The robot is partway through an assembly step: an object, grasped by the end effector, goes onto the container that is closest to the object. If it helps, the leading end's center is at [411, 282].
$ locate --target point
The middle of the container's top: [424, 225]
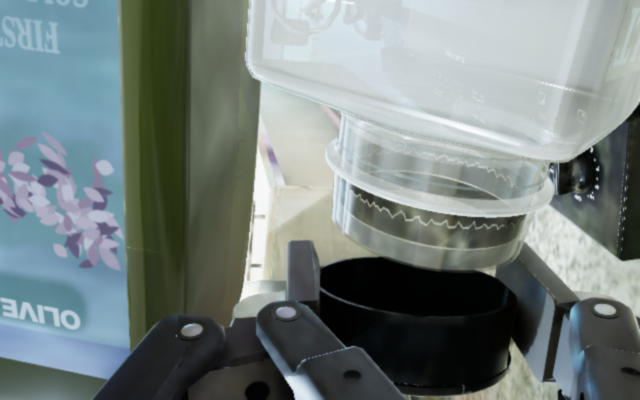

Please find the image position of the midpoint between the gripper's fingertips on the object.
[403, 268]
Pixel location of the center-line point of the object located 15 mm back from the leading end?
[407, 335]
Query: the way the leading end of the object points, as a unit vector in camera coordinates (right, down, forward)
[0.05, -0.99, -0.16]
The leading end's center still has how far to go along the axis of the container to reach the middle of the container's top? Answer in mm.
16.7 mm
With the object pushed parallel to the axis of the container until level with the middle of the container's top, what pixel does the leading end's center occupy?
[421, 226]
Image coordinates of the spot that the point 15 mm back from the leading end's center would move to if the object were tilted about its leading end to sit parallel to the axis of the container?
[402, 328]
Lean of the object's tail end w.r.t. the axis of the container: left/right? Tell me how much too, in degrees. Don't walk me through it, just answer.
Right, 6 degrees
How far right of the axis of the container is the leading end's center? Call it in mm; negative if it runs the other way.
-0.6
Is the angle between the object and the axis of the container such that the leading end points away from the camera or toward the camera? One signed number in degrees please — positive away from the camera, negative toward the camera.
12
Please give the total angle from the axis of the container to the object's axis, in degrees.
14 degrees
